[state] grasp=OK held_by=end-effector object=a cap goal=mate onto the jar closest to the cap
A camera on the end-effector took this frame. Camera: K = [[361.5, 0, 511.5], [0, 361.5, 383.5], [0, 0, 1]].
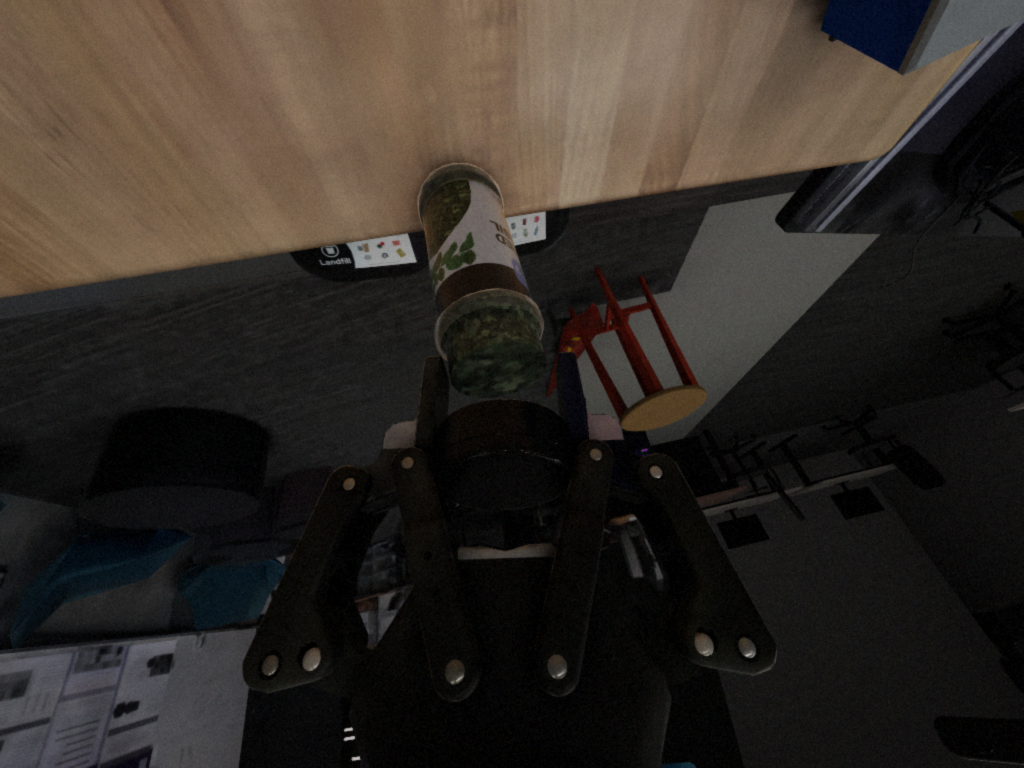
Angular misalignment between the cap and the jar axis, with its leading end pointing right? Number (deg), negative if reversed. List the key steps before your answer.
Leading end at (502, 437)
10 mm back along its center line: (503, 460)
If it were straight, that would be at (507, 461)
The difference has a component of 4.2 px left
At about 2.7 px/mm, that's 4.2 / 2.7 = 1.6 mm
Its tail end leans asin(1.6 / 10) = 9° that way, so its leading end points right
=> 9
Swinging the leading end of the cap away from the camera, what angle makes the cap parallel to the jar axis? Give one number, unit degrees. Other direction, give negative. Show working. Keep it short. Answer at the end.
Leading end at (502, 437)
10 mm back along its center line: (503, 460)
If it were straight, that would be at (507, 461)
The difference has a component of 1.4 px toward the camera
At about 0.87 px/mm, that's 1.4 / 0.87 = 1.6 mm
Its tail end leans asin(1.6 / 10) = 9° that way, so its leading end points away from the camera
=> -9
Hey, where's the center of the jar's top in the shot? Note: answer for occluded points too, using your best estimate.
(499, 373)
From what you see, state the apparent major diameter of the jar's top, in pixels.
99
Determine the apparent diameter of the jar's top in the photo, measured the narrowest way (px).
53
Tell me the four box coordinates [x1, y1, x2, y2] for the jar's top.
[450, 342, 546, 397]
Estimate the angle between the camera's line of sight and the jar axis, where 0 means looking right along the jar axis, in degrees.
58
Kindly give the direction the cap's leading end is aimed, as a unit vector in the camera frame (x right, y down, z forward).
[-0.04, -0.77, 0.64]
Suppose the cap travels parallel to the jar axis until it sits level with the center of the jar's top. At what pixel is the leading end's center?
(489, 377)
